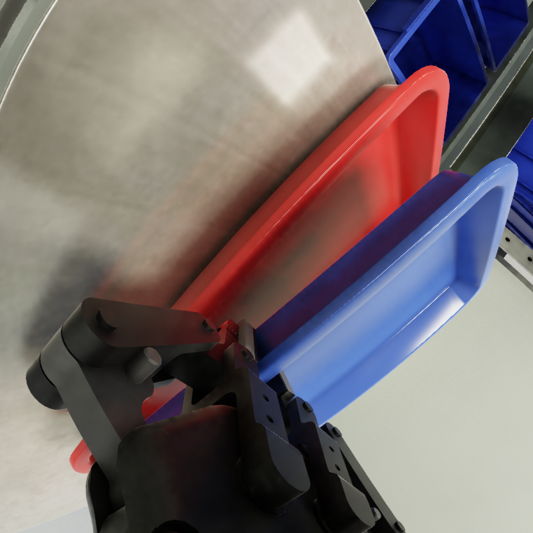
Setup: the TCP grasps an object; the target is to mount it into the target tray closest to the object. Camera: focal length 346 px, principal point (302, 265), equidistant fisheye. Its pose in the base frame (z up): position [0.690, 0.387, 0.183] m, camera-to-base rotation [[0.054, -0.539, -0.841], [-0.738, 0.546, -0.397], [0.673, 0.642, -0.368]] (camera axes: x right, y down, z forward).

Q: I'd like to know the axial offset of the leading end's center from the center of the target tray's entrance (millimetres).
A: 30.6

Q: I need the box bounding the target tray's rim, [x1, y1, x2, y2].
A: [73, 74, 440, 477]

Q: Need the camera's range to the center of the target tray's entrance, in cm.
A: 27.5 cm

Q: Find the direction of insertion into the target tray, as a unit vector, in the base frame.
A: [0.00, 0.00, -1.00]

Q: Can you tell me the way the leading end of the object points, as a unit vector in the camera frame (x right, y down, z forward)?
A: [-0.55, -0.68, 0.49]

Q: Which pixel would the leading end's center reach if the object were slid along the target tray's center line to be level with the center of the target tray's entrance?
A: (297, 321)

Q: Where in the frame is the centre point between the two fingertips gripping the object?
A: (242, 351)

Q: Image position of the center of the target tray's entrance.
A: (298, 325)

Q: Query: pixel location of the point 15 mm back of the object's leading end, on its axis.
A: (336, 365)

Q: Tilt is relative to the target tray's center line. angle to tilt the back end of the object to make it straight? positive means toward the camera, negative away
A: -7°

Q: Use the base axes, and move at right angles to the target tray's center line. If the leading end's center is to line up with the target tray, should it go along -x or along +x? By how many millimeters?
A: 11.0 mm -x

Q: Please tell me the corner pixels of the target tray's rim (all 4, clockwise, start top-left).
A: (440, 74), (426, 228), (237, 424), (73, 477)

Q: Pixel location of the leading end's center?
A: (325, 349)

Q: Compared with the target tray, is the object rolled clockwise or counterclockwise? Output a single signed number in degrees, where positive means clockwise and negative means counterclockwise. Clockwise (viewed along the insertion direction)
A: +1

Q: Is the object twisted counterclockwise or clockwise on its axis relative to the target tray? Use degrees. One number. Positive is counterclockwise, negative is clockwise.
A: -1

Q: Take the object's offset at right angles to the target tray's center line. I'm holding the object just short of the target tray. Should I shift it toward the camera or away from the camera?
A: I should shift it away from the camera.

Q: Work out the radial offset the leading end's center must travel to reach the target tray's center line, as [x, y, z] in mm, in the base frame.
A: [-11.0, -1.3, 0.0]

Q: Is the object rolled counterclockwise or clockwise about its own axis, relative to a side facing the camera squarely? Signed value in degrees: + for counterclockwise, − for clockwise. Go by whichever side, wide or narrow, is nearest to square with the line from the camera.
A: +10

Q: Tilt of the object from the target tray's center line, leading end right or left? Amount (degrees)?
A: 7 degrees right

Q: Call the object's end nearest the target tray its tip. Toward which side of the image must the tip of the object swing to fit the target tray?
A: Left
